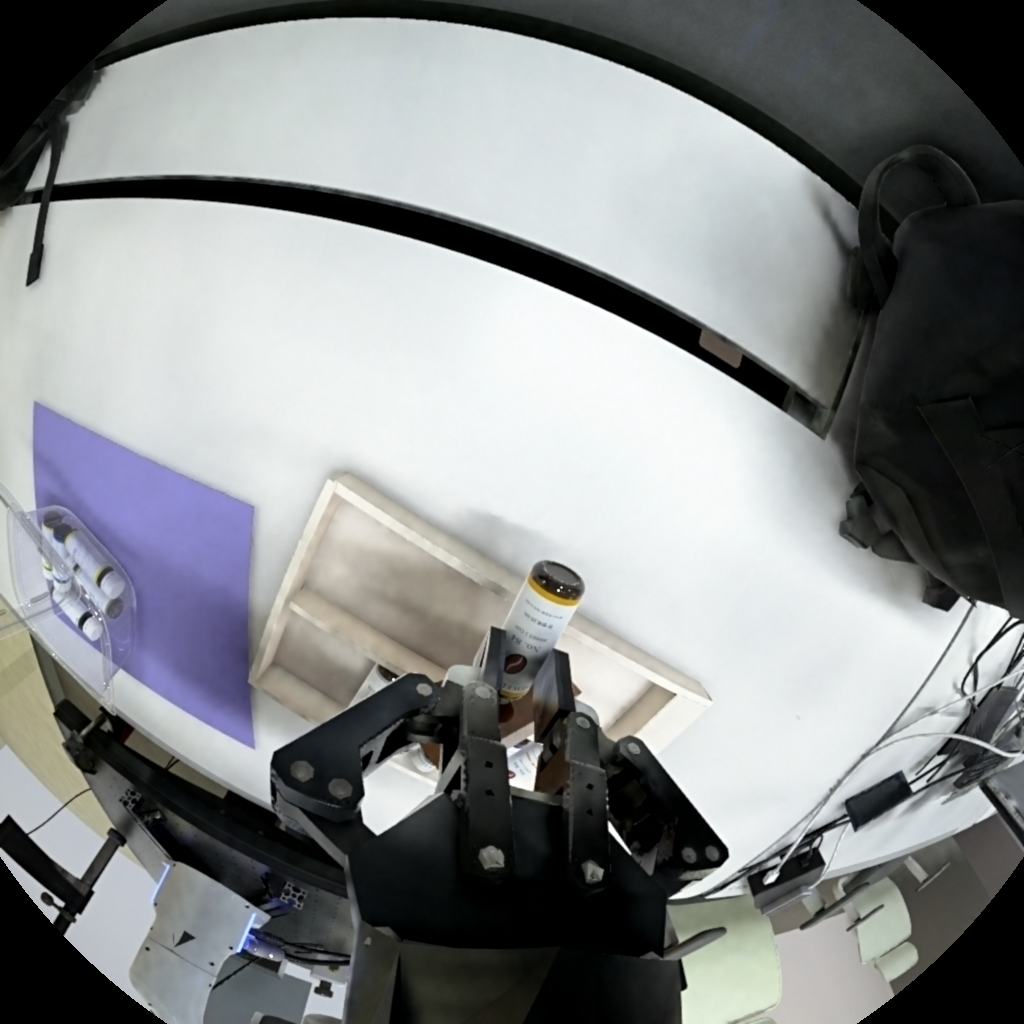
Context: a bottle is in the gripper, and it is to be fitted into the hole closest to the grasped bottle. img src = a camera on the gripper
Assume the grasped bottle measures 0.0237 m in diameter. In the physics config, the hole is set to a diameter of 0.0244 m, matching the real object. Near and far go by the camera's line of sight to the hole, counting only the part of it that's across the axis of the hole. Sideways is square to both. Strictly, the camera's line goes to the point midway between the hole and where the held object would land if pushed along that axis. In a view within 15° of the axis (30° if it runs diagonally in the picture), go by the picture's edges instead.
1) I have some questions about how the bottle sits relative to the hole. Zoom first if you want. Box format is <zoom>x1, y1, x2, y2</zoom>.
<zoom>410, 550, 630, 770</zoom>
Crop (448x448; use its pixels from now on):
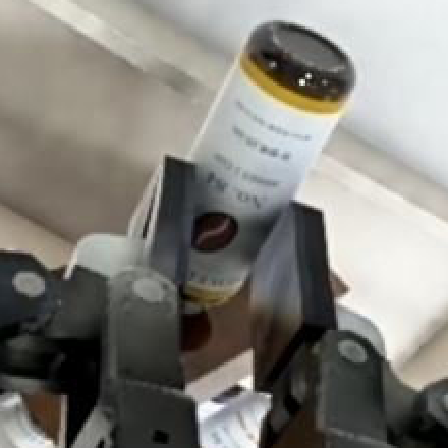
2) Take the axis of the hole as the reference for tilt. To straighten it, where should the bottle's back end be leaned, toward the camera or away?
It should be leaned away from the camera.
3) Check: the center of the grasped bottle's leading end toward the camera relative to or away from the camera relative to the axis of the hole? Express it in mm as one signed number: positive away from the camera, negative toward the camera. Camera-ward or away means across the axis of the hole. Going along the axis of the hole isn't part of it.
-2
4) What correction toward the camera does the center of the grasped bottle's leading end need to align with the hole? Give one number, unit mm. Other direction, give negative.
-2
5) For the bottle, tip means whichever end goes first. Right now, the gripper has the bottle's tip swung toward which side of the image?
Right
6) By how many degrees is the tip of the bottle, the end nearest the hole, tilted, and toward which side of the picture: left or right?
10° to the right
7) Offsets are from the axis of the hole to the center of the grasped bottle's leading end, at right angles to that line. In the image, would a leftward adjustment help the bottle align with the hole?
No
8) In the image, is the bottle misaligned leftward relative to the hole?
Yes
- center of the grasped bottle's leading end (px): (178, 288)
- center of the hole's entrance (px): (169, 310)
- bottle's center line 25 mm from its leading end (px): (221, 212)
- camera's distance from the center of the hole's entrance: 21.3 cm
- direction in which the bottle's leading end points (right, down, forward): [-0.38, 0.87, 0.31]
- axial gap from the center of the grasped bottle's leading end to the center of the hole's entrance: 8 mm
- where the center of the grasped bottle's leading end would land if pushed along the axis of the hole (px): (159, 309)
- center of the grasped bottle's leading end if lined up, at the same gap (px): (188, 290)
